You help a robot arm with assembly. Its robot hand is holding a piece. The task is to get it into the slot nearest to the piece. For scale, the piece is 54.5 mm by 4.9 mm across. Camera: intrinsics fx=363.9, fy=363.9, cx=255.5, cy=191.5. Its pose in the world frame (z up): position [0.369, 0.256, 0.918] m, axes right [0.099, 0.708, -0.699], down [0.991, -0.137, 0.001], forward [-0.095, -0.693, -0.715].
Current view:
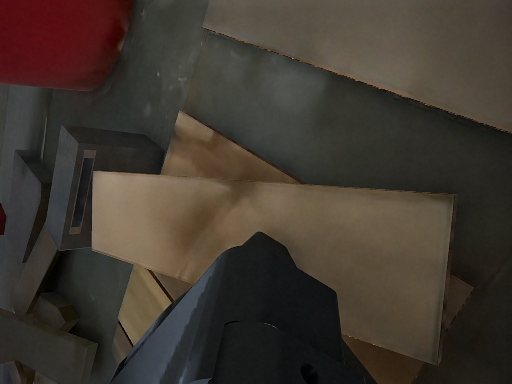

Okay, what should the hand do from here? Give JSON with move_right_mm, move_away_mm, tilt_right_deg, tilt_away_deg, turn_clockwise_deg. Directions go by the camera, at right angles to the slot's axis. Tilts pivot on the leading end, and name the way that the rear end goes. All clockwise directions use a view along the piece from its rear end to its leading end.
{"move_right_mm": -0.2, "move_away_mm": 0.2, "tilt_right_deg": -19, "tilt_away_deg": 15, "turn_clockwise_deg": -1}
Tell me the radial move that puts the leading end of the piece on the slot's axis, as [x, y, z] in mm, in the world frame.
[0.3, -0.2, 0.0]
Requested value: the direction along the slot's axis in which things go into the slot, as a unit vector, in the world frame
[-0.57, -0.82, 0.00]
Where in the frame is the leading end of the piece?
(95, 210)
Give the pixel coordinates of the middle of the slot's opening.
(82, 193)
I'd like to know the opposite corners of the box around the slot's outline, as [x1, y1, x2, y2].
[71, 157, 93, 227]
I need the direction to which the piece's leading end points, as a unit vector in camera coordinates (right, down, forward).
[-0.78, -0.07, 0.63]
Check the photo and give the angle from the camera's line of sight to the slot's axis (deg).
33°
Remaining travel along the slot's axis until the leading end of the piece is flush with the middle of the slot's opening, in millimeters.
26 mm
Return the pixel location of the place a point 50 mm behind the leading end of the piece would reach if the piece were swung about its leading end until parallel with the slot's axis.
(125, 250)
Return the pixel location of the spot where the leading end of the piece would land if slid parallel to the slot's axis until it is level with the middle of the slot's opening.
(82, 193)
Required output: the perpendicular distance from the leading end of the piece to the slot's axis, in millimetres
0 mm
